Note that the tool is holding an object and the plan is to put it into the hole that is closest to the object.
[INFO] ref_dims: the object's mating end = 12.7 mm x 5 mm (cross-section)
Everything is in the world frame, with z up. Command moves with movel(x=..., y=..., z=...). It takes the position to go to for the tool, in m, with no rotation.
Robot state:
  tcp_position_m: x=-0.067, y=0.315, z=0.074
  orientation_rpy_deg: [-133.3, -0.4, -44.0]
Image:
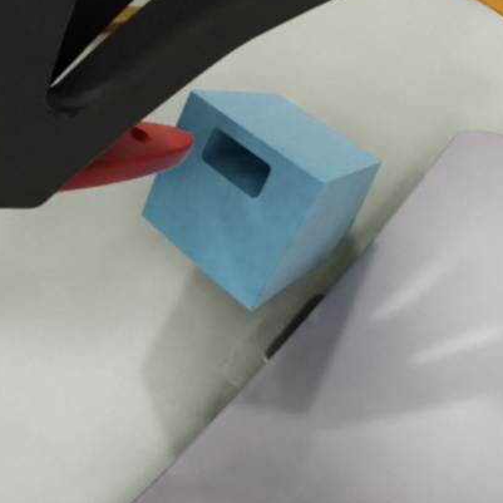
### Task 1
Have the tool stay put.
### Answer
movel(x=-0.067, y=0.315, z=0.074)

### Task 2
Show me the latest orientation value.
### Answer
[-133.3, -0.4, -44.0]
